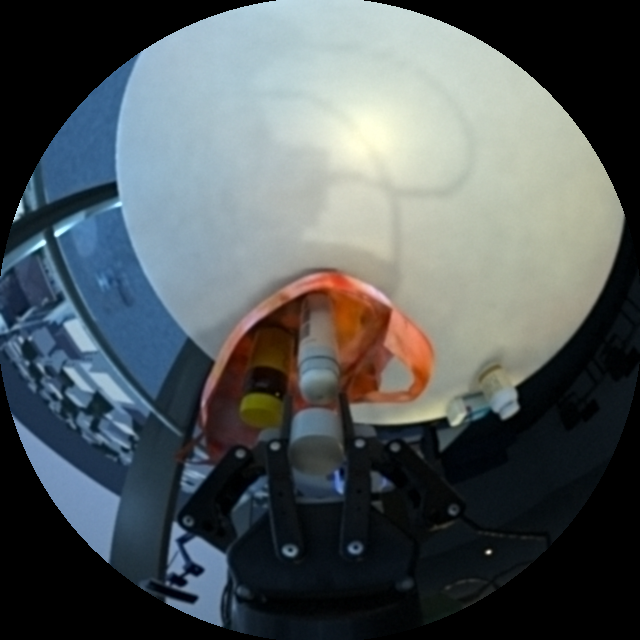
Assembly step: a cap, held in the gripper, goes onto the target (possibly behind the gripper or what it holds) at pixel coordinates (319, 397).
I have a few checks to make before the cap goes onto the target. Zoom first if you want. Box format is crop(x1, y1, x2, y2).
crop(260, 370, 380, 490)
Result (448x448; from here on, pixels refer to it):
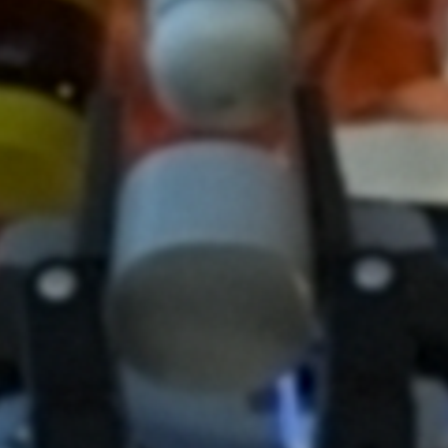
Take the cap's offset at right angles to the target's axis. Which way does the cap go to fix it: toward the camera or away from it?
Toward the camera, 4 mm.
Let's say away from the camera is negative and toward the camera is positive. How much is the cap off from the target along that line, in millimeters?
-4 mm
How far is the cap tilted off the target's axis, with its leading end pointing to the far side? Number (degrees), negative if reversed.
18
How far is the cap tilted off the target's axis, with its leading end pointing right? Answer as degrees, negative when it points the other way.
0
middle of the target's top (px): (222, 103)
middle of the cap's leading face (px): (212, 233)
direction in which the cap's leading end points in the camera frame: [-0.01, -0.33, 0.94]
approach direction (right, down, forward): [-0.02, -0.61, 0.79]
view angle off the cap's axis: 48 degrees
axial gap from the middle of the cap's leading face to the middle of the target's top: 25 mm
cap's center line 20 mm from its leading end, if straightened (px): (214, 342)
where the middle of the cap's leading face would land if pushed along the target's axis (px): (211, 114)
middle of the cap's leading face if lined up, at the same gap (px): (225, 224)
